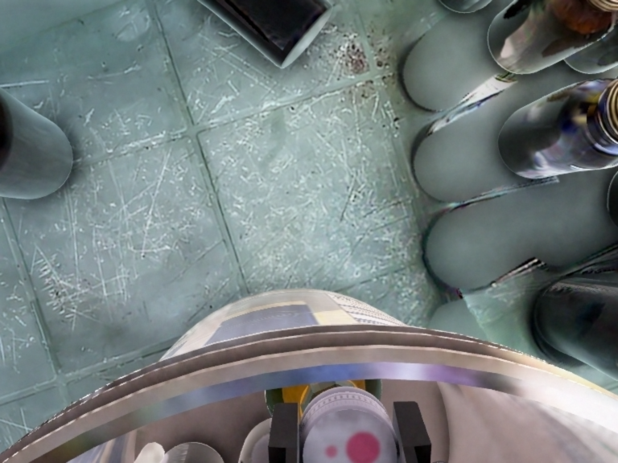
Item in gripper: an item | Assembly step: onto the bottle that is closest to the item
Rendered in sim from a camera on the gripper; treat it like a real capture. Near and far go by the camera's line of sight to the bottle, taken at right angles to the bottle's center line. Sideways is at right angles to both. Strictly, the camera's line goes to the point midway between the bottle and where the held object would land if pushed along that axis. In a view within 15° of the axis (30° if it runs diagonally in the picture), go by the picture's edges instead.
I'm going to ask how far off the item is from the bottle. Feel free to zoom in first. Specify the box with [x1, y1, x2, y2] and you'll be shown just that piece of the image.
[240, 303, 400, 463]
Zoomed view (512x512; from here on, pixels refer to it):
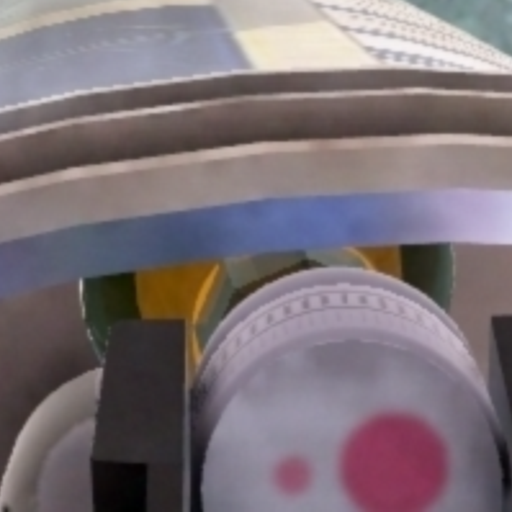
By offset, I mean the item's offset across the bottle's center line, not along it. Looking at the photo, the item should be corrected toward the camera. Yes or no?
No
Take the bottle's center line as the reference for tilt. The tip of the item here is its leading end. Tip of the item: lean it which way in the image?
Left
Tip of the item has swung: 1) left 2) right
2
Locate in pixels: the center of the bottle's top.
[306, 363]
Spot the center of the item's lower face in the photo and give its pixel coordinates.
[337, 414]
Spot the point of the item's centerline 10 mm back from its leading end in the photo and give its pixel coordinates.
[345, 453]
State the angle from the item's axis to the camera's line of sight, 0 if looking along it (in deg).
20
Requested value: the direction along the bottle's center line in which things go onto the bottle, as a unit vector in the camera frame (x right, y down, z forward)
[-0.10, 0.01, 1.00]
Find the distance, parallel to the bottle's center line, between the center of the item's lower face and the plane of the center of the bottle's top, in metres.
0.030 m
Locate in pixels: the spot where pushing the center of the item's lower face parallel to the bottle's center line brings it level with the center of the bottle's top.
[295, 324]
